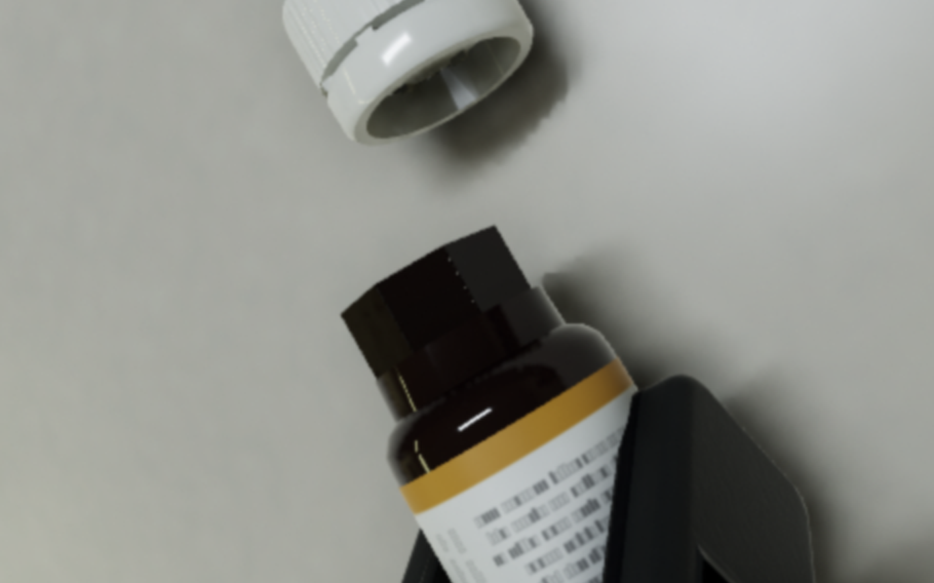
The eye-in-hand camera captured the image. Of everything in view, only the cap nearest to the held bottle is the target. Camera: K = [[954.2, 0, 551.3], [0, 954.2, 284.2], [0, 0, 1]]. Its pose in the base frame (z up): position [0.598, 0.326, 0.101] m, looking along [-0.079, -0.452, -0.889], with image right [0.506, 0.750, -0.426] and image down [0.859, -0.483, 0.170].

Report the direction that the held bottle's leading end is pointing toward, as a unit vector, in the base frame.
[-1.00, 0.00, 0.01]
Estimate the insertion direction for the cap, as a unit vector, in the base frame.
[-1.00, 0.00, 0.00]
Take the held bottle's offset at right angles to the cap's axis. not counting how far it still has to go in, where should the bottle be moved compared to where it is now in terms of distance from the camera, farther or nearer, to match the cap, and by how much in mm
farther, 6.5 mm
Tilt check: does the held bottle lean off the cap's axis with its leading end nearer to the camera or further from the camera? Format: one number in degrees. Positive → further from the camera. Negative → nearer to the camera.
-0.6
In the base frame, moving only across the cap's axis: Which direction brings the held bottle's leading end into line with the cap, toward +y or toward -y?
+y
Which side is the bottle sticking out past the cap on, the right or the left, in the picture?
left
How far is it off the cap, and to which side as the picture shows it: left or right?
11.2 mm to the left
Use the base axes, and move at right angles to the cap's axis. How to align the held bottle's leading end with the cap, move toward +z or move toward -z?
-z
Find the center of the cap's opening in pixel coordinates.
[444, 89]
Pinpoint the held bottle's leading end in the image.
[422, 271]
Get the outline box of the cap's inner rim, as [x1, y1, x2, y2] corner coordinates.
[366, 36, 520, 137]
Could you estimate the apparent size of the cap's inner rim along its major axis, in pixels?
176
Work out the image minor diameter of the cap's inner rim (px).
55
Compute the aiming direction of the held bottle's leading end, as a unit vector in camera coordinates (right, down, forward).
[-0.51, -0.86, 0.07]
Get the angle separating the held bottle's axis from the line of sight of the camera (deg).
81.5
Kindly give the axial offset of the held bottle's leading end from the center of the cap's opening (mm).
16.7
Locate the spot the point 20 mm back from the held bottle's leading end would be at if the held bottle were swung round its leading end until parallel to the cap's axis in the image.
[527, 452]
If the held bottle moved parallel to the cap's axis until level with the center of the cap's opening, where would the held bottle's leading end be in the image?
[338, 125]
